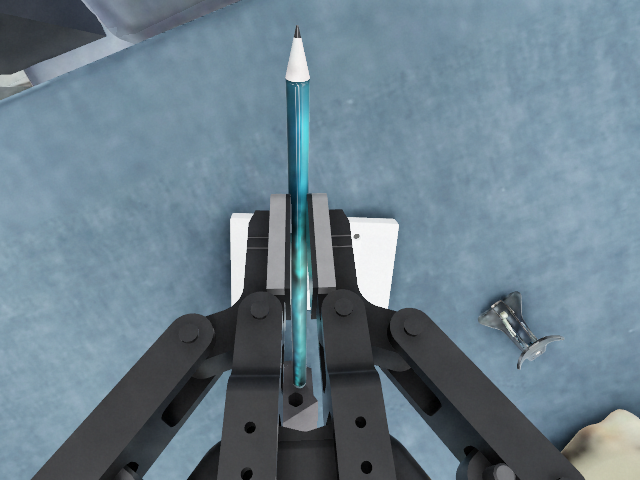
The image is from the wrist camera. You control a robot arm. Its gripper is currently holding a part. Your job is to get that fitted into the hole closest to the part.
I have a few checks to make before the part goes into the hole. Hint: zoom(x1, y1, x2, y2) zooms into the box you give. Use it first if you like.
zoom(250, 330, 350, 430)
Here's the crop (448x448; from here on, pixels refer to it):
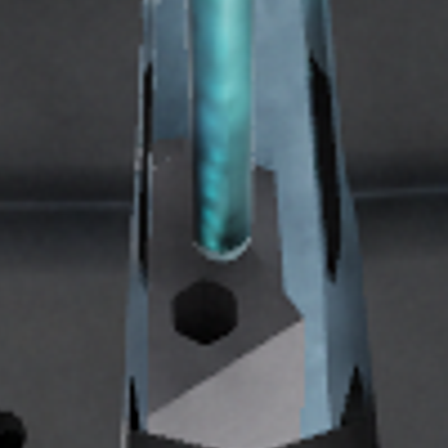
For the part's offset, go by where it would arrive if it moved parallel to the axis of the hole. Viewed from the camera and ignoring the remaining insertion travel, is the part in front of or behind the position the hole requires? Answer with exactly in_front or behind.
behind
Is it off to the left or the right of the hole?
right
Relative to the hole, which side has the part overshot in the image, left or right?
Right
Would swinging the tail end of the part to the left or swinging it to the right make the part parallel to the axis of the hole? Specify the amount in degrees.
0 degrees
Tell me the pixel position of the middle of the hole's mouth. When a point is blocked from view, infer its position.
[204, 311]
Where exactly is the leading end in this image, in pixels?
[221, 239]
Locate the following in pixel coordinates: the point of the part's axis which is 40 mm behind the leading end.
[220, 28]
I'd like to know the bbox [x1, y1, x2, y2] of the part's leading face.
[194, 214, 249, 264]
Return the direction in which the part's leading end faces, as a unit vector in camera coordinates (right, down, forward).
[-0.03, 0.76, 0.65]
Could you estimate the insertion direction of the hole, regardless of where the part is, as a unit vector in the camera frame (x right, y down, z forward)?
[-0.03, 0.78, 0.63]
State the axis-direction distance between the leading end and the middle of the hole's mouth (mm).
3.1 mm
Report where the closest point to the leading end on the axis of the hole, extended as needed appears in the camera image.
[204, 297]
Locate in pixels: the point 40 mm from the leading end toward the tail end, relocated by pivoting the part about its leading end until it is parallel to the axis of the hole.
[220, 21]
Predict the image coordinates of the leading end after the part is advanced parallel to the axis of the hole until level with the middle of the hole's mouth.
[221, 253]
